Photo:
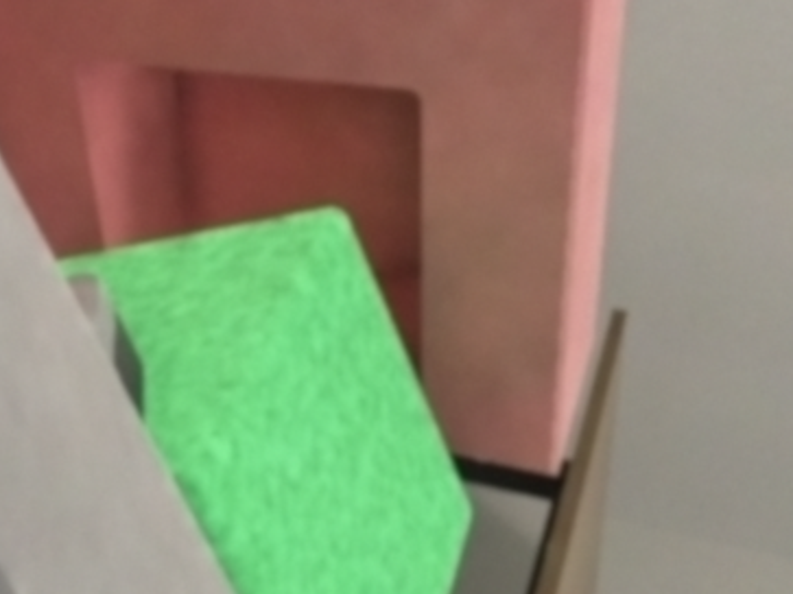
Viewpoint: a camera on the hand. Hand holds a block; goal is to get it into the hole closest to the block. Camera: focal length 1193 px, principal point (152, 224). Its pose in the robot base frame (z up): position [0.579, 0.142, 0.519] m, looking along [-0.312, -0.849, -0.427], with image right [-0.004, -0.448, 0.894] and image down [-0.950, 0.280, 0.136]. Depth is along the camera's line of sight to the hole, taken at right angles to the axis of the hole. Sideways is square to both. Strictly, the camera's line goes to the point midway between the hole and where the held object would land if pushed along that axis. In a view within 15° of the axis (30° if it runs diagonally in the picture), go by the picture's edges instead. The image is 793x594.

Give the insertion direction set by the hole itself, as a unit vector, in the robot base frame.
[0.27, -0.96, 0.00]
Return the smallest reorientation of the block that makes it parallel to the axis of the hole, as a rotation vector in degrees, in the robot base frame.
[-2, -1, 0]
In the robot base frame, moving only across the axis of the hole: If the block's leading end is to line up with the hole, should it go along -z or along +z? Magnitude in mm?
6.2 mm -z
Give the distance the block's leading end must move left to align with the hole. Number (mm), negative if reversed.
+12.9
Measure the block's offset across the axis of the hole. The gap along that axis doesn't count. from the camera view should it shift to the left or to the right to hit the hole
to the left
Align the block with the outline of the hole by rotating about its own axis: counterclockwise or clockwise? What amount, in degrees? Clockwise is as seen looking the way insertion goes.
19° clockwise
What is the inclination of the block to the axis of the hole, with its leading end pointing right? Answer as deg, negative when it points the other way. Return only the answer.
-2
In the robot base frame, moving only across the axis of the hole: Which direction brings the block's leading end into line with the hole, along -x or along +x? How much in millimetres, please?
14.5 mm +x
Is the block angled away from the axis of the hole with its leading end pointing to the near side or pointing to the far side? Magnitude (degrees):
1° to the far side
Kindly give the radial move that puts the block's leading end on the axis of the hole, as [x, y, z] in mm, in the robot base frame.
[14.5, 4.0, -6.2]
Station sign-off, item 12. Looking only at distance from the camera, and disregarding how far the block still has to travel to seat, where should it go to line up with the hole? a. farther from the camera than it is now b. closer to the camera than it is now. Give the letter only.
b
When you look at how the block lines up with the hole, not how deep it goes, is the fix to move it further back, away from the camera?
No
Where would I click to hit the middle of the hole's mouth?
(250, 230)
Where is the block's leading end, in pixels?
(246, 383)
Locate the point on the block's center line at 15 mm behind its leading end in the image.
(212, 446)
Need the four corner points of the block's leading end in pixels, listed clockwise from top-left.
(29, 263), (344, 200), (476, 511), (171, 522)
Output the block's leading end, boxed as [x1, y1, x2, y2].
[29, 200, 476, 522]
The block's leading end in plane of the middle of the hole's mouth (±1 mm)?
No
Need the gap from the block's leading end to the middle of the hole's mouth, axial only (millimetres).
20.3
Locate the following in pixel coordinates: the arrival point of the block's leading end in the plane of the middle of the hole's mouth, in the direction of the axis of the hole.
(290, 309)
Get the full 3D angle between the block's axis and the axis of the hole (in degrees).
2
